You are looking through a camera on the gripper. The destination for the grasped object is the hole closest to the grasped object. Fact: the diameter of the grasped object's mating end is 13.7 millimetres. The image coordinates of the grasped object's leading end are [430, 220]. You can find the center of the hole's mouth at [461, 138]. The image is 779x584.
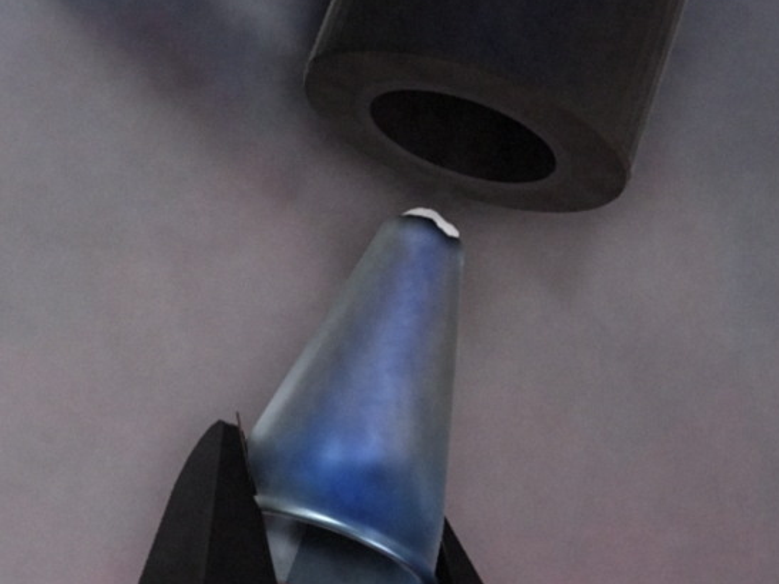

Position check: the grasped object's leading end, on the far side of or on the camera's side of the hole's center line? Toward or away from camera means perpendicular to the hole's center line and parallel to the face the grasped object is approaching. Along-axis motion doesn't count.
camera's side
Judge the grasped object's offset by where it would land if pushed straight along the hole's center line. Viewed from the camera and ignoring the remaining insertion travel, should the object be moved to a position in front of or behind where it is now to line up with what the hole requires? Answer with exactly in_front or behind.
behind
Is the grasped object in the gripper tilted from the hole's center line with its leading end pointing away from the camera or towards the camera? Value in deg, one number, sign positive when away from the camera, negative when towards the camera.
12.5
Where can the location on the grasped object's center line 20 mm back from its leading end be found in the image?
[359, 433]
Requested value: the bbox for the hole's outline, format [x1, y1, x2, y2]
[370, 89, 556, 182]
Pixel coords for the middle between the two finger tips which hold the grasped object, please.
[301, 462]
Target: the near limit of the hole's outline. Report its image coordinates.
[474, 101]
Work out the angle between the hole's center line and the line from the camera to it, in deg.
68.4 degrees
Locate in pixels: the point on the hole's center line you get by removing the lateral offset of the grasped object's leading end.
[425, 240]
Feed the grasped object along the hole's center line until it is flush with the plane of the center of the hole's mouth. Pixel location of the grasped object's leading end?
[467, 113]
